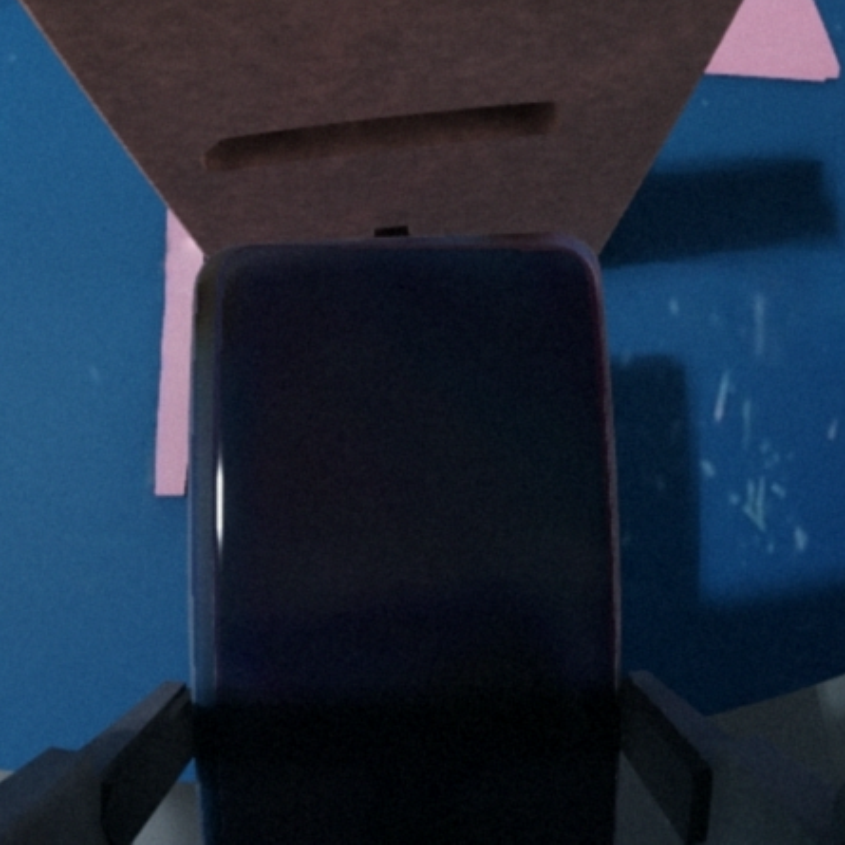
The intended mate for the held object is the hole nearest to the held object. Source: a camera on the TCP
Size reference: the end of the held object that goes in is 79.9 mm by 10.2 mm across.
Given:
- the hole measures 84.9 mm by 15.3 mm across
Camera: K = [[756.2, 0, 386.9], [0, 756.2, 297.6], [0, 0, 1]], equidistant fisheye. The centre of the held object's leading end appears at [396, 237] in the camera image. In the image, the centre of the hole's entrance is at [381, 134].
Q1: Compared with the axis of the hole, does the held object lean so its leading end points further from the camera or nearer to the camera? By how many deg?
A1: Nearer, 1°
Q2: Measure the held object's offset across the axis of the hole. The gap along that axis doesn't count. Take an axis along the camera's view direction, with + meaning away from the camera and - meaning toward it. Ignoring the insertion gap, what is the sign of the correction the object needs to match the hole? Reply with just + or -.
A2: +
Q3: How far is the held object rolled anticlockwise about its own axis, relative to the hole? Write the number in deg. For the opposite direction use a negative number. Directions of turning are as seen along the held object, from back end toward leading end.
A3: -1
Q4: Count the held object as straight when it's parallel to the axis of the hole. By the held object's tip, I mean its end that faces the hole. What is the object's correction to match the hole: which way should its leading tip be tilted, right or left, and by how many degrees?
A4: Left, 5 degrees
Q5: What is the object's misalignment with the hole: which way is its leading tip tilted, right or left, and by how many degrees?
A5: Right, 5 degrees
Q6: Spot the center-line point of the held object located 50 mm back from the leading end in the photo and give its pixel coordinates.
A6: [402, 499]
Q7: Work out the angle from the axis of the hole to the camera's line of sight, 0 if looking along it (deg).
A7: 60°
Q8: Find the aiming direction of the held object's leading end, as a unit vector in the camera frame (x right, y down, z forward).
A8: [-0.02, -0.96, 0.29]
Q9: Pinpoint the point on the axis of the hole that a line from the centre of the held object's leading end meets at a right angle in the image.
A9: [396, 260]
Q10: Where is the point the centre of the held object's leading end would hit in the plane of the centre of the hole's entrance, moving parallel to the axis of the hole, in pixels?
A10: [380, 104]
